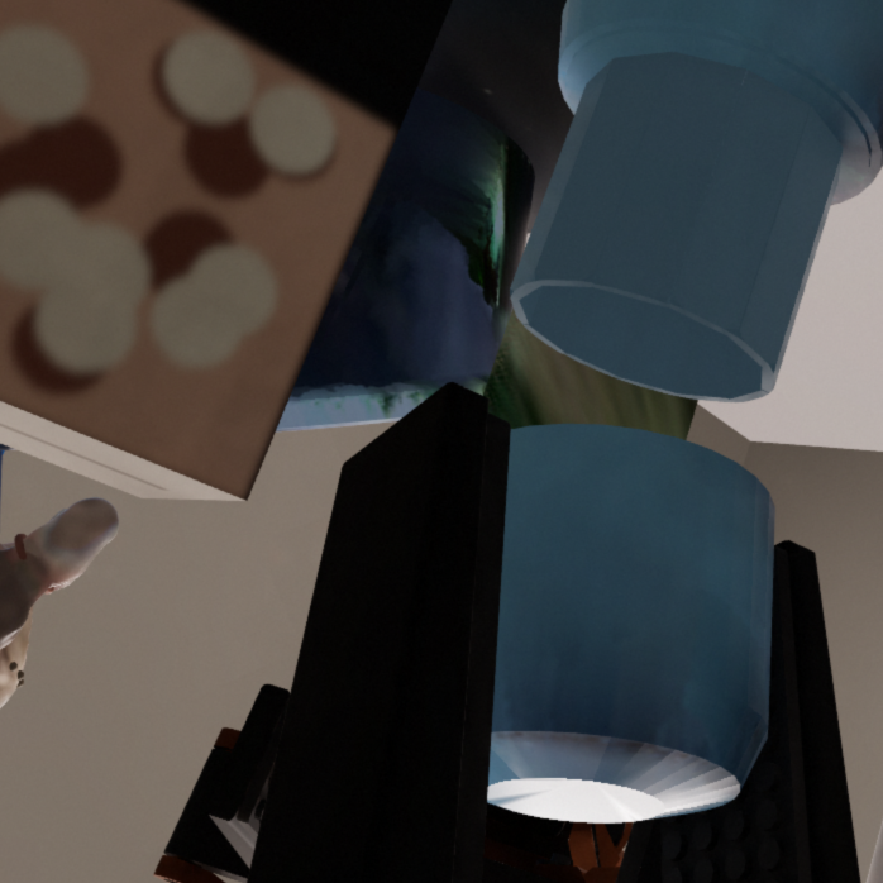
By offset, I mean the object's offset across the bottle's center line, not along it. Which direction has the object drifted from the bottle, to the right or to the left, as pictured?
It has drifted to the right.
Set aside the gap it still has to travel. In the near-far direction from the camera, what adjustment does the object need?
Move it farther from the camera.
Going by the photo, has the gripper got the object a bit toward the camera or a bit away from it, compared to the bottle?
A bit toward the camera, 1.8 mm.
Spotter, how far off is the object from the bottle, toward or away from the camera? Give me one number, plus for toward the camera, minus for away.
+1.8 mm
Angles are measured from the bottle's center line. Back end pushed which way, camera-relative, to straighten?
Away from the camera.
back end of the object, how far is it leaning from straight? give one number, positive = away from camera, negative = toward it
-15°
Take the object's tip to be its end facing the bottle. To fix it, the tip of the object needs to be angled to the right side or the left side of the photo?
It needs to be angled to the right side.
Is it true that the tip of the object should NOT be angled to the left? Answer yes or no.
yes
